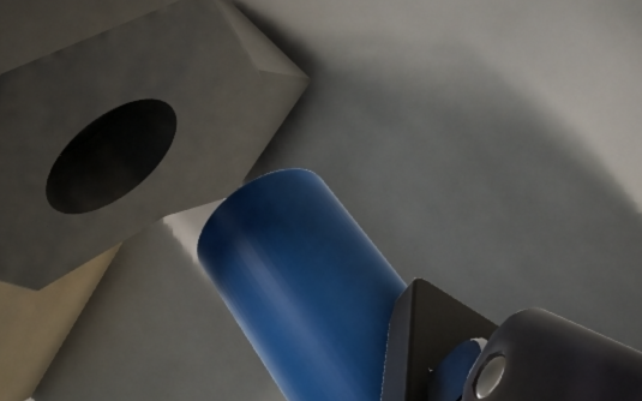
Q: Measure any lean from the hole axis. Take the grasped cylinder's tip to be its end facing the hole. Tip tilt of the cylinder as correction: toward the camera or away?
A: As correction, the tip should be tilted 12° toward the camera.
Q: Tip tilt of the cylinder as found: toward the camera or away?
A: As found, the tip is tilted 12° away from the camera.
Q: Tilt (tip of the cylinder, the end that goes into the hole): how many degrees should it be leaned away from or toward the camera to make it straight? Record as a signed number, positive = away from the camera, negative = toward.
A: -12°
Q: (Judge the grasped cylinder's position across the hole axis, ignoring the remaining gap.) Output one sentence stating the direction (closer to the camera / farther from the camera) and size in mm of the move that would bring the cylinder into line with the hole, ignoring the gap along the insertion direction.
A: Move it 3 mm closer to the camera.
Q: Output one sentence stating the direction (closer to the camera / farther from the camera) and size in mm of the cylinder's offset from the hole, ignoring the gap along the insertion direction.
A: The cylinder is 3 mm farther from the camera.
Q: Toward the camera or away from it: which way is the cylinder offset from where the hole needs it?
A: Away
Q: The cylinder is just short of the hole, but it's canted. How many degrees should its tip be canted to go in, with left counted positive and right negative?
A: +7°
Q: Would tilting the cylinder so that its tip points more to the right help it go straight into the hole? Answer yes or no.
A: no
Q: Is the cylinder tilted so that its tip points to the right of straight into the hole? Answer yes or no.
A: yes
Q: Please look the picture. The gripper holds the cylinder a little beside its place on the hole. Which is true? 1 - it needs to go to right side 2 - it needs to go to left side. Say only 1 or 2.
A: 2
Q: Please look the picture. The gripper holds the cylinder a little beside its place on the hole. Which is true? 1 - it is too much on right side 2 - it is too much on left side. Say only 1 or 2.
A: 1
